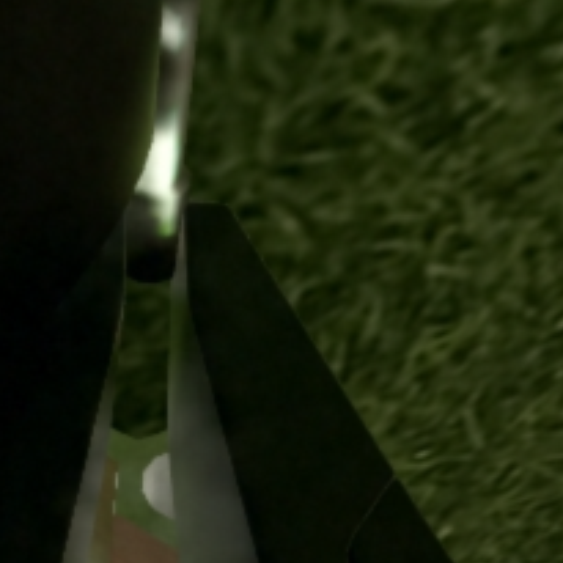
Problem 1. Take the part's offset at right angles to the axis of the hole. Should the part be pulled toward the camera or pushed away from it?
pulled
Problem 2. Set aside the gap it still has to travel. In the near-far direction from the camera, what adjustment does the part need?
Move it nearer the camera.
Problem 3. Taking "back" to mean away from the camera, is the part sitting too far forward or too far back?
too far back
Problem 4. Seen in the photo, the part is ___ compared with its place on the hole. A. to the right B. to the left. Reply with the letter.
B
